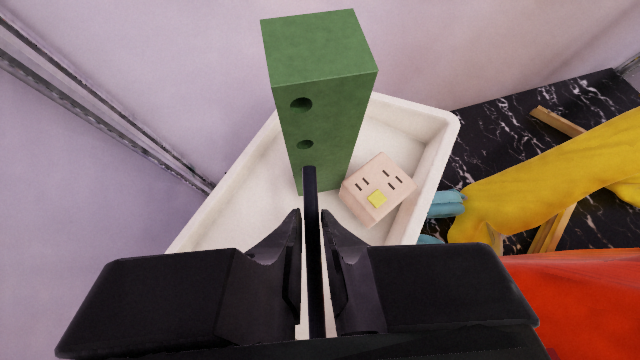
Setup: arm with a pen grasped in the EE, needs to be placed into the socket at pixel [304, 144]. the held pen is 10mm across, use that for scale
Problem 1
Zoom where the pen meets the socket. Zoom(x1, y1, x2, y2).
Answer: zoom(260, 110, 370, 220)
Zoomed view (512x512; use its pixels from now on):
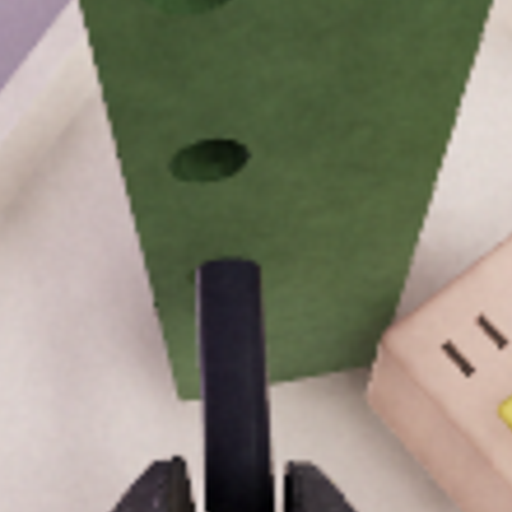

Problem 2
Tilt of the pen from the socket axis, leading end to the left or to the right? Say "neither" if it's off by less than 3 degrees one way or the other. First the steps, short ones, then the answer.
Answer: Leading end at (228, 269)
30 mm back along its center line: (238, 465)
If it were straight, that would be at (268, 458)
The difference has a component of 31.4 px to the left
At about 7.02 px/mm, that's 31.4 / 7.02 = 4.5 mm
Its tail end leans asin(4.5 / 30) = 9° that way, so its leading end points to the right
So: Right

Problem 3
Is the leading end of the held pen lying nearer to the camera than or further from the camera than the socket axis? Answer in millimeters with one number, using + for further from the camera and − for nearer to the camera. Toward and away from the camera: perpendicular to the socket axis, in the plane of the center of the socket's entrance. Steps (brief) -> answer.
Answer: Leading end at (228, 269), socket at (209, 161)
Gap along the axis ≈ 9.3 mm
Pushed straight in, it lands at (217, 216)
Its miss has a component of 54.5 px further from the camera
Scale that way ≈ 3.33 px/mm
Offset = 54.5 / 3.33 = 16.4 mm
So: 16.4

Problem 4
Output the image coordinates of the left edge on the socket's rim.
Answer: (168, 170)

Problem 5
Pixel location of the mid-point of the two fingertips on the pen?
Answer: (235, 449)

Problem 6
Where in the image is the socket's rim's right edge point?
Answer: (249, 153)

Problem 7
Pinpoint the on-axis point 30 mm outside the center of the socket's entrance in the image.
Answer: (251, 358)

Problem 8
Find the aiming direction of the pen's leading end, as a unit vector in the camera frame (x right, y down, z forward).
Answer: [-0.06, -0.96, 0.29]
